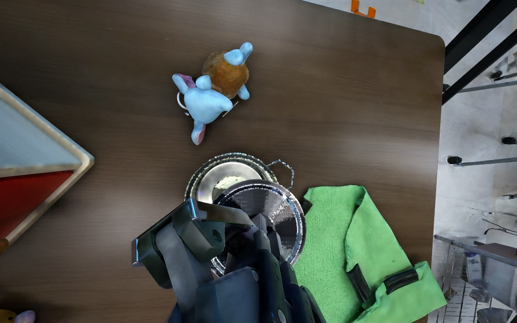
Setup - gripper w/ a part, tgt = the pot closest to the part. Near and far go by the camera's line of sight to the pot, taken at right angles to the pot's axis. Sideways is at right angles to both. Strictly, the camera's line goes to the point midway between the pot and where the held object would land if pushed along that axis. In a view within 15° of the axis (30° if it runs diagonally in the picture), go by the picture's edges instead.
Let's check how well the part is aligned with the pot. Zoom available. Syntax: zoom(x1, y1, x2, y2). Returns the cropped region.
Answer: zoom(130, 60, 390, 320)
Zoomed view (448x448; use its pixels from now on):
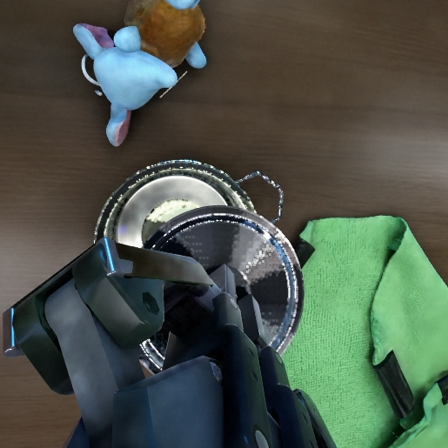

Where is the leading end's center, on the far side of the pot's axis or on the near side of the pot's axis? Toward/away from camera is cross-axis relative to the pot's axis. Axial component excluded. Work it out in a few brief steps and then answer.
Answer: Leading end at (217, 296), pot at (181, 243)
Gap along the axis ≈ 25.0 mm
Pushed straight on, it lands at (209, 281)
Its miss has a component of 46.7 px to the far side
Scale that way ≈ 1.61 px/mm
Offset = 46.7 / 1.61 = 29.0 mm
Final answer: far side
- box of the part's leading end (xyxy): [123, 206, 301, 389]
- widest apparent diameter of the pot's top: 171 px
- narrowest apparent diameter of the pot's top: 163 px
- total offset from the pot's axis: 29.3 mm
